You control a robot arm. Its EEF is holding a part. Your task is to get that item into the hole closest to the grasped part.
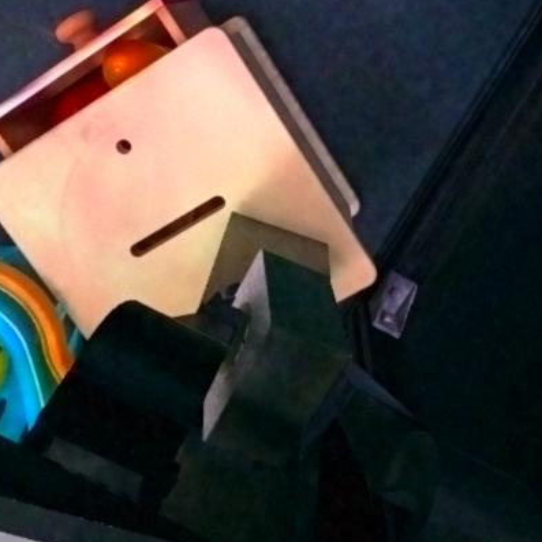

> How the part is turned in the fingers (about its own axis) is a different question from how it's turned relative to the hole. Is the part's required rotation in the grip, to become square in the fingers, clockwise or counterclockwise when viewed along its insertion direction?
Clockwise

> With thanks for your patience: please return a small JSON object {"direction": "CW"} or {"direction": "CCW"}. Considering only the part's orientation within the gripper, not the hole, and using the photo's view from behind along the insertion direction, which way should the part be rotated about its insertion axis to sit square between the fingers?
{"direction": "CW"}

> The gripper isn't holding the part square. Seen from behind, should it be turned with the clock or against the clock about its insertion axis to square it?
It should be turned with the clock.

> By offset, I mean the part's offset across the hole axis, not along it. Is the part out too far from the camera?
No

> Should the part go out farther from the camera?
Yes

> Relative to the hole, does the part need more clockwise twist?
Yes.

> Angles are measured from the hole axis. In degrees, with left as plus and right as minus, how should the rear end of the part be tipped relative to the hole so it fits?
+8.4°
